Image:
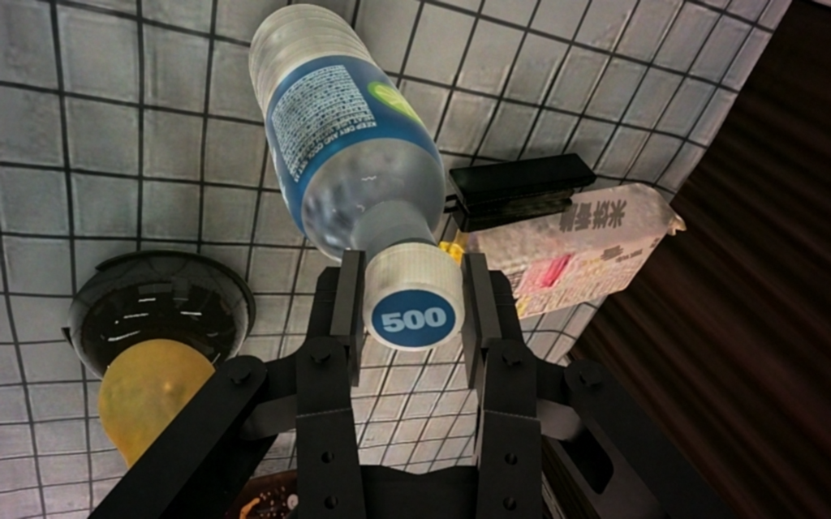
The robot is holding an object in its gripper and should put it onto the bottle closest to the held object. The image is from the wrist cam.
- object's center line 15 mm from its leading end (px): (413, 314)
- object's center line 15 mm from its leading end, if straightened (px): (429, 313)
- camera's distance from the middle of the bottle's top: 17.3 cm
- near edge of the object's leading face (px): (397, 244)

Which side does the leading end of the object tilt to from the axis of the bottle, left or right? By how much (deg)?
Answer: right, 17.1°

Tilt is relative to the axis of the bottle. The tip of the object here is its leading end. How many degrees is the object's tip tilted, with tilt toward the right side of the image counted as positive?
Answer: 17.1°
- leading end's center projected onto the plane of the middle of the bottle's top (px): (407, 268)
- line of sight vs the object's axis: 42.6°
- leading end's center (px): (413, 280)
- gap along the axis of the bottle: 6 mm
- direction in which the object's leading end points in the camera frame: [-0.01, -0.65, 0.76]
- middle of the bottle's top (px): (406, 268)
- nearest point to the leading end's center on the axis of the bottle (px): (412, 280)

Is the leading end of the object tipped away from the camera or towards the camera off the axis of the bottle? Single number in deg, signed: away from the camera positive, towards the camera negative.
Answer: 6.8

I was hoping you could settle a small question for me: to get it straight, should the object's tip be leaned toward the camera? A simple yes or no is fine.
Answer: Yes
